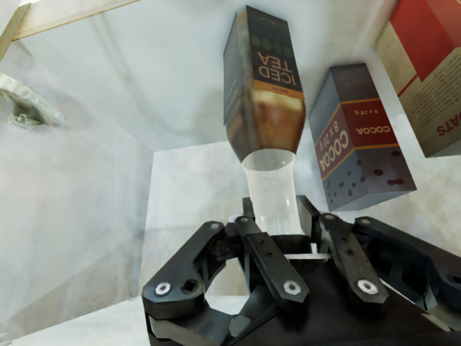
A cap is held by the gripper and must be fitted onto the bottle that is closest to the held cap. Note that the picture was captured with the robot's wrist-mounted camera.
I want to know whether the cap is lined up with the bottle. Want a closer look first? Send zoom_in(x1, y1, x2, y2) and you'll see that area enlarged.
zoom_in(220, 180, 320, 280)
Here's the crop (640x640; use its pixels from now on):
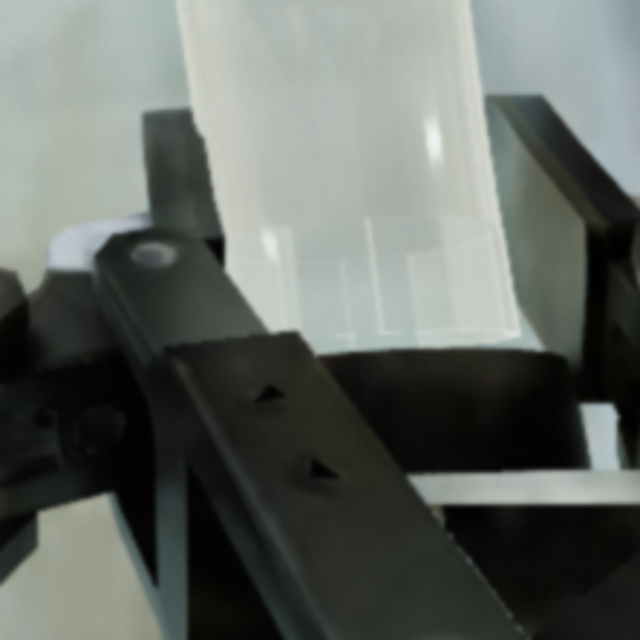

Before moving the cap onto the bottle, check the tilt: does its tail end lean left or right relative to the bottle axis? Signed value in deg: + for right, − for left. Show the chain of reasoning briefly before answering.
Leading end at [383, 372]
10 mm back along its center line: [395, 466]
If it were straight, that would be at [395, 466]
The difference has a component of 0.1 px left
At about 9.17 px/mm, that's 0.1 / 9.17 = 0.0 mm
Its tail end leans asin(0.0 / 10) = 0° that way
So: 0

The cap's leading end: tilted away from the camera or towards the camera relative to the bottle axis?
Away

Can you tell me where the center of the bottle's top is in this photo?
[365, 345]

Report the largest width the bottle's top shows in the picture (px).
306

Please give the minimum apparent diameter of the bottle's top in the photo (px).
17

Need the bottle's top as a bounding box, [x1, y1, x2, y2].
[215, 331, 521, 355]

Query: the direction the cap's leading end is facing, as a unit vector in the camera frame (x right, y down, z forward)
[-0.02, -0.90, 0.43]

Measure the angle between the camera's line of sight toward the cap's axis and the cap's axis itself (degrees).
84

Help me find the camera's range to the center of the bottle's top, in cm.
15.9 cm

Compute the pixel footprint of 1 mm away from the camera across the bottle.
0.5

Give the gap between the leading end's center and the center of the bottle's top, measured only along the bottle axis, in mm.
3.3

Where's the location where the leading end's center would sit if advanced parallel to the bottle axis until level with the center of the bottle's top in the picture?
[379, 342]
